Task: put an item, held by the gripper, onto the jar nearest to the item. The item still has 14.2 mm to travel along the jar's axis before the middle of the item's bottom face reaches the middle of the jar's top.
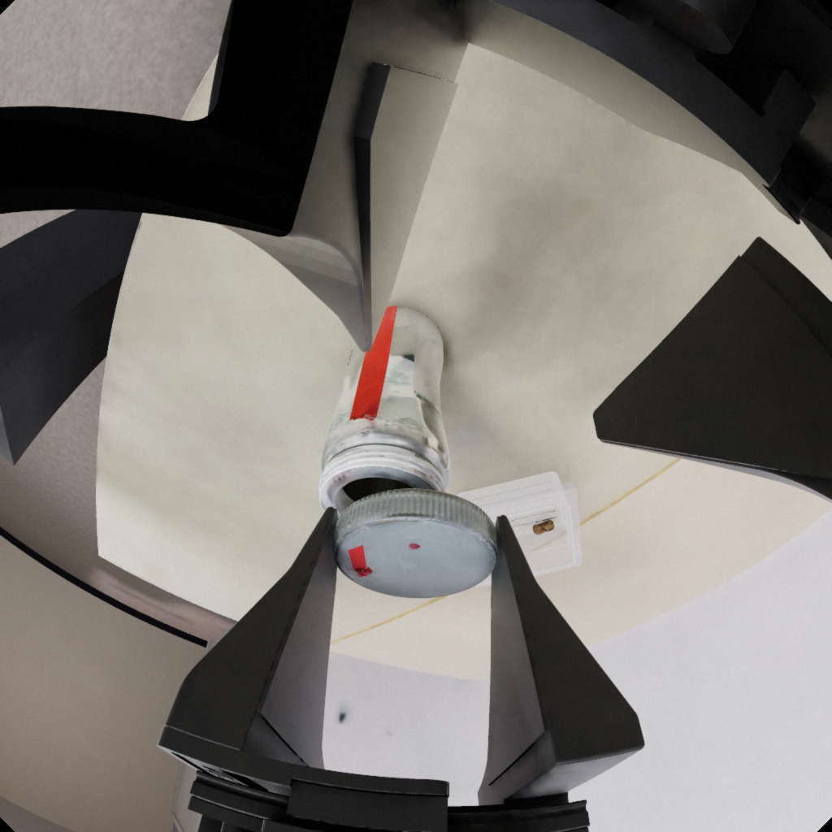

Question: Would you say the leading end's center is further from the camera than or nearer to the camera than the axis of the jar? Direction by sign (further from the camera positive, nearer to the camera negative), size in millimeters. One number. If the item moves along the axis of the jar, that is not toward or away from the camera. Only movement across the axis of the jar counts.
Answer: -3.4
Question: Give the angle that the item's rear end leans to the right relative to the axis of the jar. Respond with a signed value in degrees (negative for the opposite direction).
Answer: -0.4
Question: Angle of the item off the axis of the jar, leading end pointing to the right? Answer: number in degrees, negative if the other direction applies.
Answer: 0.4
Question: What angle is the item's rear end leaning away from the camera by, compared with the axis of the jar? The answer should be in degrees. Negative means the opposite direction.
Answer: -1.3
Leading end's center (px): (415, 538)
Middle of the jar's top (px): (380, 507)
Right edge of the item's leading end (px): (494, 542)
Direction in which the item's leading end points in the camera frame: [0.03, -0.63, 0.77]
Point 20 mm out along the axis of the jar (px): (375, 555)
